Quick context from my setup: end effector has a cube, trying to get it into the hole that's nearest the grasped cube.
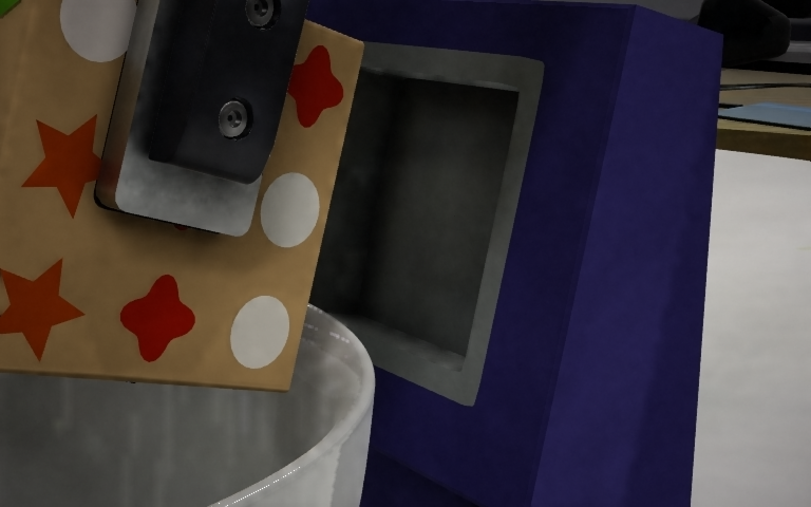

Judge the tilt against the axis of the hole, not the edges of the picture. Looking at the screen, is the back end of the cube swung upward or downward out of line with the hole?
upward
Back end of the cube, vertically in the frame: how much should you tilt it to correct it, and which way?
3°, down
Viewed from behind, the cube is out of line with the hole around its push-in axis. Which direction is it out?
Counterclockwise
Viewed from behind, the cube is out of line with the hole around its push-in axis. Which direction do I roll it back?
Clockwise
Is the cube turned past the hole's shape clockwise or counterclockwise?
counterclockwise
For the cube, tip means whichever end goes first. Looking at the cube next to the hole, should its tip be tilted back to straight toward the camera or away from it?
Its tip should be tilted back toward the camera.
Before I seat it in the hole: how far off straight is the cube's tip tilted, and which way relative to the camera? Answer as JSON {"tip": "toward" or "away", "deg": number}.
{"tip": "away", "deg": 8}
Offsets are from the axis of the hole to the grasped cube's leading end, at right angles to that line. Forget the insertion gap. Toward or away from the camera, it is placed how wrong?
Too much toward the camera
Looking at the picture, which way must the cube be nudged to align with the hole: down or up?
Up
